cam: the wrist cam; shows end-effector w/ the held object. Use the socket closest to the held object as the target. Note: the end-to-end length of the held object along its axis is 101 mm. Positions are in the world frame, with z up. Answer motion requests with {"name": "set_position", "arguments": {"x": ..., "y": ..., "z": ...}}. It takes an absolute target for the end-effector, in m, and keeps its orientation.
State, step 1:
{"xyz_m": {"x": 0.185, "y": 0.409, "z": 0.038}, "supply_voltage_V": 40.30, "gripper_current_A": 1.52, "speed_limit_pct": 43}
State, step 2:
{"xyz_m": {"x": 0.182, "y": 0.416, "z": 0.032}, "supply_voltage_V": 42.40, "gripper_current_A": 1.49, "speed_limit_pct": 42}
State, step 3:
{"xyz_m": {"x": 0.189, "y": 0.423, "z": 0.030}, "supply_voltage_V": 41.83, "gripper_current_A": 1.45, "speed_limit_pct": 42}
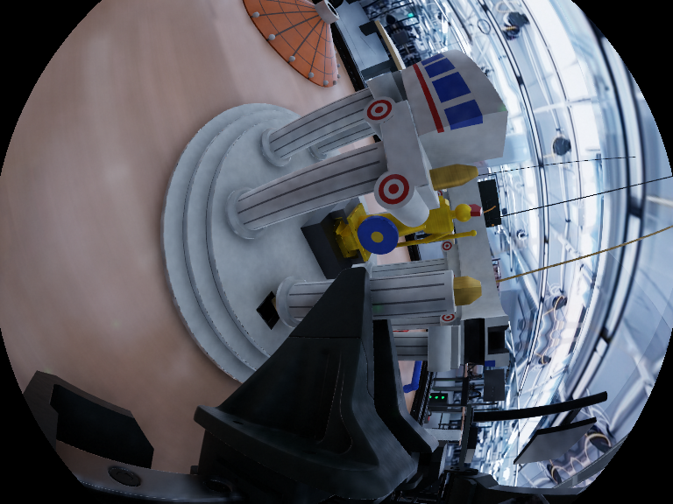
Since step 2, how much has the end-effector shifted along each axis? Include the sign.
{"x": 0.007, "y": 0.007, "z": -0.002}
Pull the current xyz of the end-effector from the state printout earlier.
{"x": 0.189, "y": 0.423, "z": 0.030}
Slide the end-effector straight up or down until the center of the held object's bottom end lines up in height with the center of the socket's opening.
{"name": "set_position", "arguments": {"x": 0.189, "y": 0.423, "z": 0.029}}
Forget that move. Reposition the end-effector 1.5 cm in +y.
{"name": "set_position", "arguments": {"x": 0.189, "y": 0.438, "z": 0.030}}
